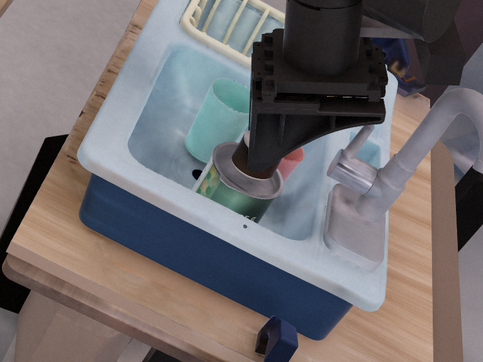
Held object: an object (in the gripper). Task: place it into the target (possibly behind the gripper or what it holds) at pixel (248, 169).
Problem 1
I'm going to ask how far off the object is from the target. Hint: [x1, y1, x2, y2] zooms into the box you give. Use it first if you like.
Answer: [170, 120, 300, 250]
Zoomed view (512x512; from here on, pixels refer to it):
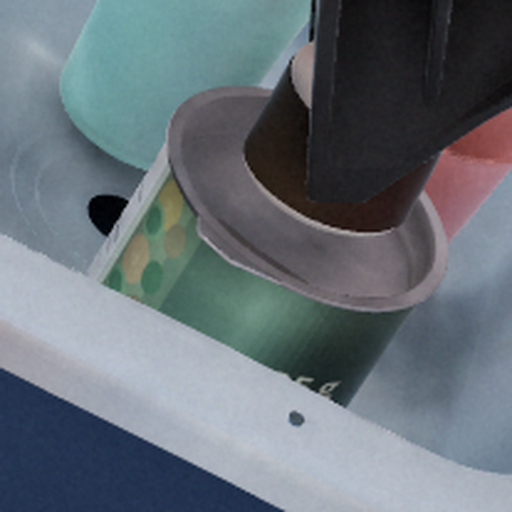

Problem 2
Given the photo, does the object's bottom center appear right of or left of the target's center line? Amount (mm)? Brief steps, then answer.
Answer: Bottom at (318, 194), target at (309, 194)
Gap along the axis ≈ 0.9 mm
Pushed straight in, it lands at (316, 197)
Its miss has a component of 7.6 px right
Scale that way ≈ 4.74 px/mm
Offset = 7.6 / 4.74 = 1.6 mm
Answer: 1.6 mm right

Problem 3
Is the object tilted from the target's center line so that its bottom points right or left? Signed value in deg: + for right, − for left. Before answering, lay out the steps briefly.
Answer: Bottom at (318, 194)
10 mm back along its center line: (338, 160)
If it were straight, that would be at (340, 161)
The difference has a component of 2.1 px left
At about 4.77 px/mm, that's 2.1 / 4.77 = 0.4 mm
Its back end leans asin(0.4 / 10) = 2° that way, so its bottom points right
Answer: 2
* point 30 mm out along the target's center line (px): (375, 92)
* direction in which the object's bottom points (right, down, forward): [-0.41, 0.71, 0.57]
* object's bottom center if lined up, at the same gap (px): (311, 191)
